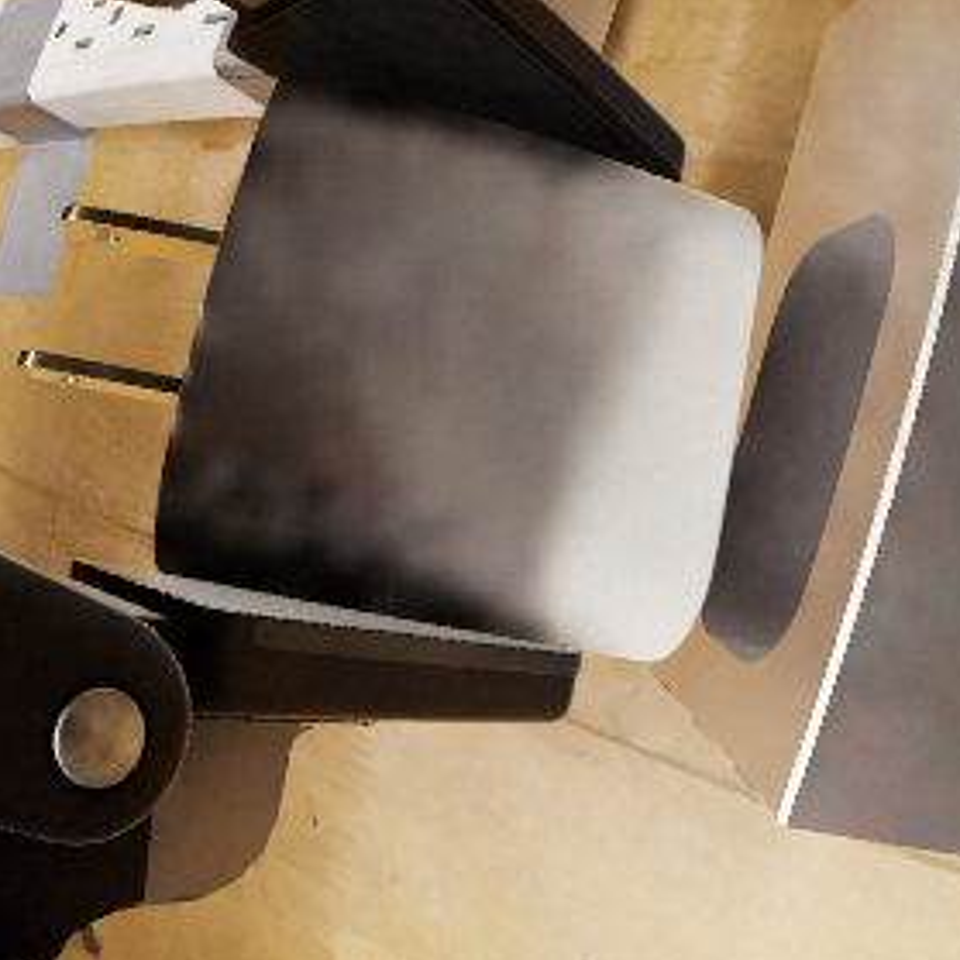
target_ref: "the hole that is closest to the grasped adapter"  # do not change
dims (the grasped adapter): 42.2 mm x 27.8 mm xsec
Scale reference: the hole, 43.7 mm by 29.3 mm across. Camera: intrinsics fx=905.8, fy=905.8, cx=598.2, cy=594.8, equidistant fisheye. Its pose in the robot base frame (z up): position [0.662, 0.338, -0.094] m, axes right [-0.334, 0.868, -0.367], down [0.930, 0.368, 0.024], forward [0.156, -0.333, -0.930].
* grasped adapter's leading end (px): [669, 433]
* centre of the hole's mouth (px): [788, 432]
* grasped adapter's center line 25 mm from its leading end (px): [408, 366]
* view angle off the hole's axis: 69.9°
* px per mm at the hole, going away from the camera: 3.6
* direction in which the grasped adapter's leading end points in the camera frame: [0.92, 0.18, 0.36]
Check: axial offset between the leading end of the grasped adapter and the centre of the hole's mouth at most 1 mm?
no
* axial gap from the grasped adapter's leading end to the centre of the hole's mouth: 11.3 mm
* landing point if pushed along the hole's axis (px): [778, 467]
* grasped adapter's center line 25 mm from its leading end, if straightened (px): [409, 358]
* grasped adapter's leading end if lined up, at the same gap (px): [680, 396]
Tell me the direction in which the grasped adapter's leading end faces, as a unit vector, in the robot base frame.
[-0.09, 0.74, -0.66]
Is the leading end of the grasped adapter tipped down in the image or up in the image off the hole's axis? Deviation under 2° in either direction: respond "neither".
neither
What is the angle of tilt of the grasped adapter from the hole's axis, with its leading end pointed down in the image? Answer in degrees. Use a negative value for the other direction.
-1.4
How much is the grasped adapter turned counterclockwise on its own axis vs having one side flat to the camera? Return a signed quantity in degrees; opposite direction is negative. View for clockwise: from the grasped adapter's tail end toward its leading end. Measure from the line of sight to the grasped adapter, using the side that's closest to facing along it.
13.6
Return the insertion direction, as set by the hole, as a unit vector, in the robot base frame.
[-0.05, 0.85, -0.53]
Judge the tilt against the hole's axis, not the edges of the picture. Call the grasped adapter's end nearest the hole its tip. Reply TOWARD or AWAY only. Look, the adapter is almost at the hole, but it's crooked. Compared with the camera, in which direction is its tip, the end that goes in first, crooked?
AWAY
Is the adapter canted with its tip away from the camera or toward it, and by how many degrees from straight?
Tip away from the camera, 9.9°
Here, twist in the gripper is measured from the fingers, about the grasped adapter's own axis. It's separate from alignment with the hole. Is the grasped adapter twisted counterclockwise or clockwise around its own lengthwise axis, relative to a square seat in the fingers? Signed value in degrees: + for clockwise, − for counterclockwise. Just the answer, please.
-1.4
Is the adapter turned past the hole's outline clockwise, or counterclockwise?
counterclockwise
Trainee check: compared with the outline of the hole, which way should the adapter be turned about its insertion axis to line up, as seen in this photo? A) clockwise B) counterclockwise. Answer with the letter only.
A
